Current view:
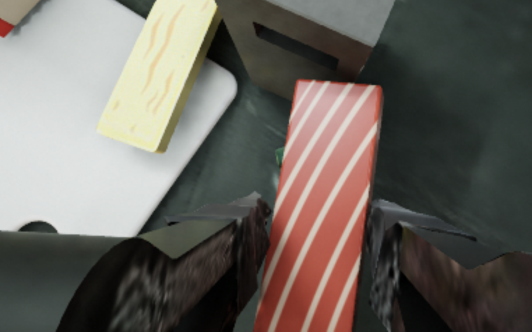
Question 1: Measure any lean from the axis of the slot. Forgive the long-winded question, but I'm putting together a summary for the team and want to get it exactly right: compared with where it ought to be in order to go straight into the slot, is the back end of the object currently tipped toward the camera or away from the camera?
Toward
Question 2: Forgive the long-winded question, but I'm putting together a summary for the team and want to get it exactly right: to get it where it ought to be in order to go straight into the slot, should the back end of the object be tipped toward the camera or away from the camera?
Away
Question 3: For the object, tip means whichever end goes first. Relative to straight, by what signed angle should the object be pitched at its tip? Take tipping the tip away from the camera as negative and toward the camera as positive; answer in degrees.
+3°
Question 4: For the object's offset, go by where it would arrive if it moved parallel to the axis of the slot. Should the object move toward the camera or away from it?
toward
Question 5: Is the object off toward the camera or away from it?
away
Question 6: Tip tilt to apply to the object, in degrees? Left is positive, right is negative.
-15°
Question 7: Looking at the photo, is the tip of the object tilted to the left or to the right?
To the left.
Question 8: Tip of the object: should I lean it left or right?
Right.
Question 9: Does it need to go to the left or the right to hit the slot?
left
